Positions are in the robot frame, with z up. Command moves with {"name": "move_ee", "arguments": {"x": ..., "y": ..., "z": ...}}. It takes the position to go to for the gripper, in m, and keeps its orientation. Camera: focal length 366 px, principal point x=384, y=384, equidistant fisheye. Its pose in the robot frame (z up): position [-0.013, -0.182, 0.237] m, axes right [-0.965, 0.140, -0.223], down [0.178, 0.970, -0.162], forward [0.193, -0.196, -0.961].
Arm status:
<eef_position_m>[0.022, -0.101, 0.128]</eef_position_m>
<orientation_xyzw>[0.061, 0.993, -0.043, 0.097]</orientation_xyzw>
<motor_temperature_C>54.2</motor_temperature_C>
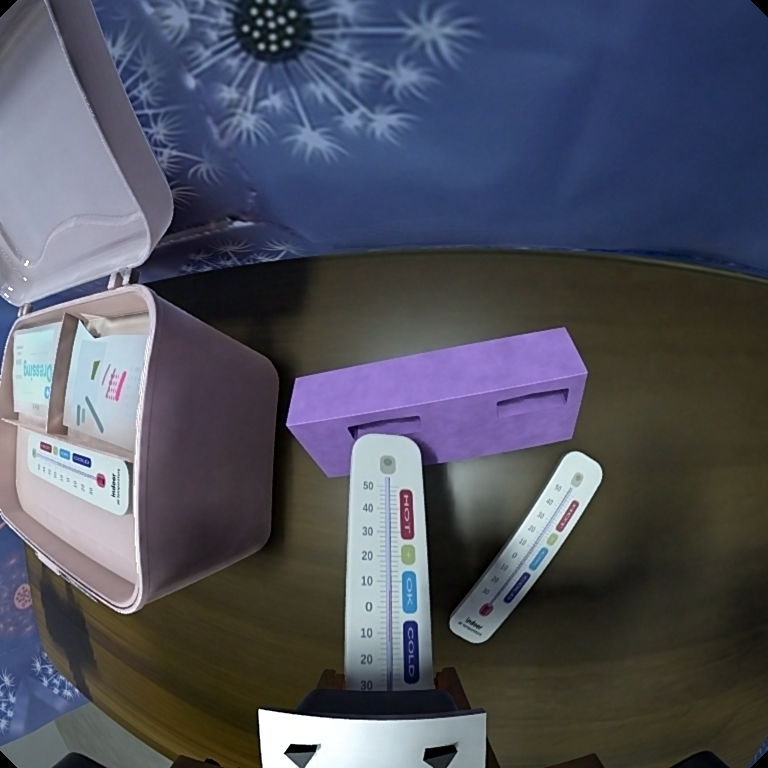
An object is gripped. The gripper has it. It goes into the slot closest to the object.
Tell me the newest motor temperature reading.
54.2 C

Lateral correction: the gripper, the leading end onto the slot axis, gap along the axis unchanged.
{"name": "move_ee", "arguments": {"x": 0.023, "y": -0.099, "z": 0.125}}
